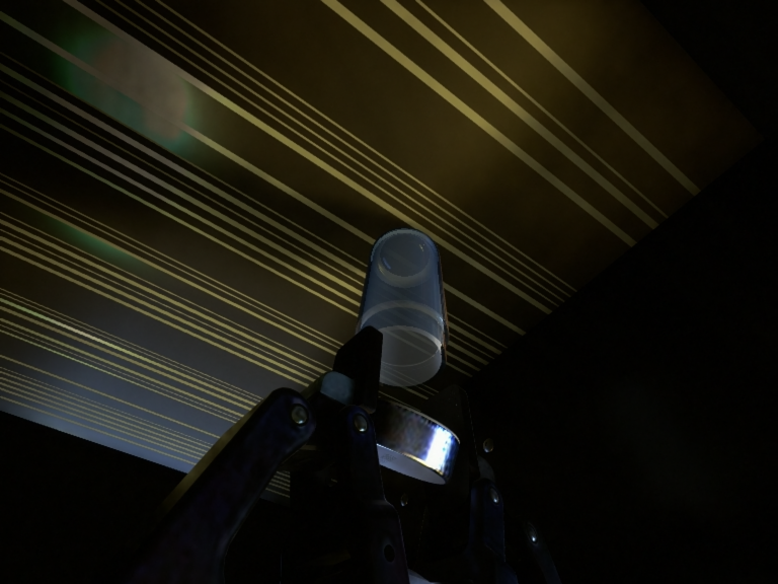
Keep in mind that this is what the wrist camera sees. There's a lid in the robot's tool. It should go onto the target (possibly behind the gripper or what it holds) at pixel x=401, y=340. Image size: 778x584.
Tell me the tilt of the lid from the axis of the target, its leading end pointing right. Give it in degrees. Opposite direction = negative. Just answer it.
18

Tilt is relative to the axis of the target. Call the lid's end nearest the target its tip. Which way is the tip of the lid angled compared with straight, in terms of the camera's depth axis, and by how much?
Toward the camera, 21°

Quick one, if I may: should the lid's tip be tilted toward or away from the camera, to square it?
Away

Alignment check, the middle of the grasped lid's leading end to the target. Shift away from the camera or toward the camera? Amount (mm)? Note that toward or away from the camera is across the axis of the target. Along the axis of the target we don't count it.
0 mm

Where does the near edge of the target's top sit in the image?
(402, 304)

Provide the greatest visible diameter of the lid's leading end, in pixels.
124 px

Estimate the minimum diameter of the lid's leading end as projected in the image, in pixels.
29 px

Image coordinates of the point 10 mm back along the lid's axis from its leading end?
(390, 448)

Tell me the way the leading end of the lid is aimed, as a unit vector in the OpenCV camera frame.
[0.36, -0.79, 0.50]

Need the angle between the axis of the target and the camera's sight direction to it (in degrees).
43°

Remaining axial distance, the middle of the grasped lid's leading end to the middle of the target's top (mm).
42 mm

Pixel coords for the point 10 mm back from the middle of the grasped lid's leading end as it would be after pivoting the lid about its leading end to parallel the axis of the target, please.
(399, 446)

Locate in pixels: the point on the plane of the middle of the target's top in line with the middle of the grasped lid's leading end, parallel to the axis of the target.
(402, 340)
